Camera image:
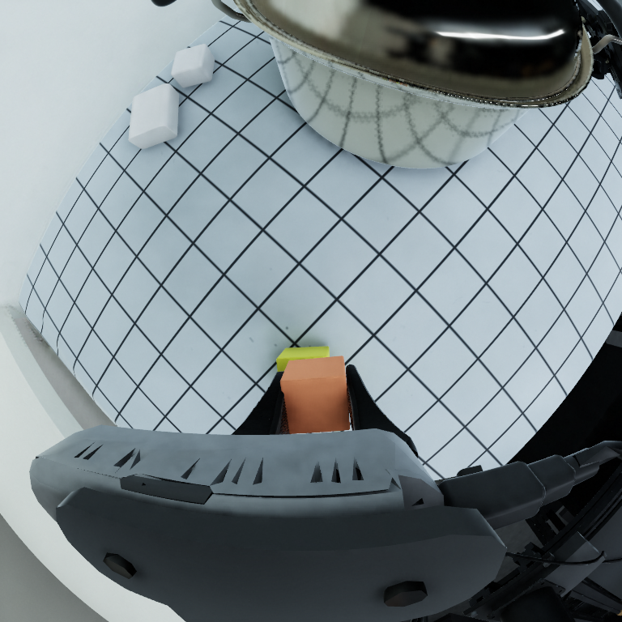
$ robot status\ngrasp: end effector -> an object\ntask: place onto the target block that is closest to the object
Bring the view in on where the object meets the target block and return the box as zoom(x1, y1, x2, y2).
zoom(240, 310, 370, 440)
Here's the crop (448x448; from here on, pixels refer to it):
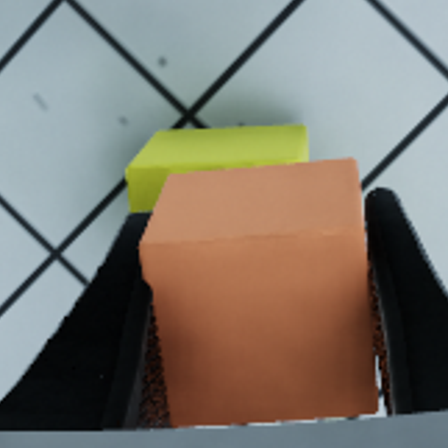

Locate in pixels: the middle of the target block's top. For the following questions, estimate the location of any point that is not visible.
(218, 249)

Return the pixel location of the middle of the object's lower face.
(271, 249)

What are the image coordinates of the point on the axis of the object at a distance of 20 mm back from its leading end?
(265, 297)

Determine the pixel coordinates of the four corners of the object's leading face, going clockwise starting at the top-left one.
(166, 172), (356, 154), (371, 322), (191, 336)

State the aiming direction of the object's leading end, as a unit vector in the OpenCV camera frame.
[0.07, -0.17, 0.98]

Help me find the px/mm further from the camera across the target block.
4.9

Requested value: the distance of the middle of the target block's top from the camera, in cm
20.3 cm

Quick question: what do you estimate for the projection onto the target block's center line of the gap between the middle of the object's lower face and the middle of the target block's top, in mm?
7.8

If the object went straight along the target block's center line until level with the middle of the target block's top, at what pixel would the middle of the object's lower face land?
(274, 237)

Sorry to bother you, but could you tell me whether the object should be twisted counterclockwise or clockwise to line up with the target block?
Clockwise

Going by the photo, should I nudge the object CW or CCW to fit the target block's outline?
Nudge it 3° CW.

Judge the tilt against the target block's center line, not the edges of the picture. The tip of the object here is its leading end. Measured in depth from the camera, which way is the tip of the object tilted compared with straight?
Toward the camera

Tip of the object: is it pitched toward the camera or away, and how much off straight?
Toward, 4°

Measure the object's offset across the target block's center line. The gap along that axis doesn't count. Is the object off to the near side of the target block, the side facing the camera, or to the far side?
near
